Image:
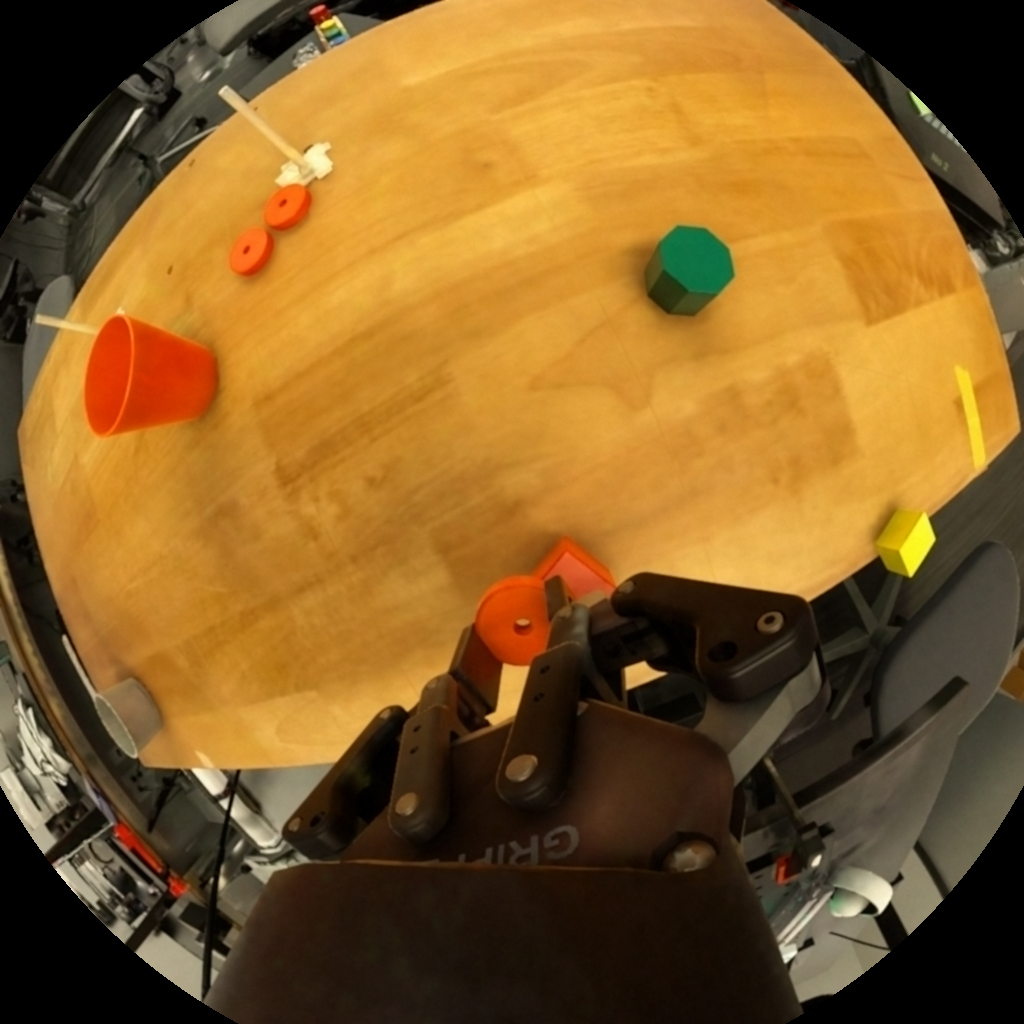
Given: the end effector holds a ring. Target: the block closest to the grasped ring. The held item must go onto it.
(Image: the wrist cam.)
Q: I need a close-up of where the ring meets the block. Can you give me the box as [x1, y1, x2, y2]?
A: [360, 460, 680, 780]
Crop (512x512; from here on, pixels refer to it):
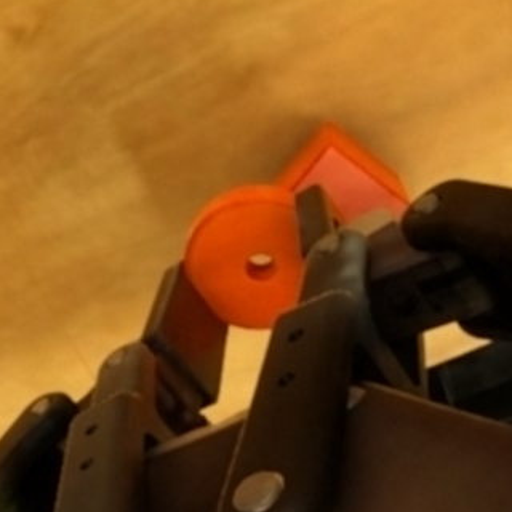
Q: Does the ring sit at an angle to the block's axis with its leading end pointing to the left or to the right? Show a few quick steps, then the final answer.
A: Leading end at (259, 251)
10 mm back along its center line: (258, 268)
If it were straight, that would be at (255, 268)
The difference has a component of 2.9 px to the right
At about 4.09 px/mm, that's 2.9 / 4.09 = 0.7 mm
Its back end leans asin(0.7 / 10) = 4° that way, so its leading end points to the left
Answer: Left
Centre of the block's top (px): (342, 211)
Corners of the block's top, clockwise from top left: (330, 142), (415, 208), (353, 275), (269, 213)
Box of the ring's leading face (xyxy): [187, 184, 330, 312]
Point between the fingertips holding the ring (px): (261, 257)
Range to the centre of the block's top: 19.1 cm
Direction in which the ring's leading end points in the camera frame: [0.03, -0.18, 0.98]
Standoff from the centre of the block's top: 26.3 mm
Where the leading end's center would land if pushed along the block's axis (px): (266, 214)
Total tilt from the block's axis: 4 degrees
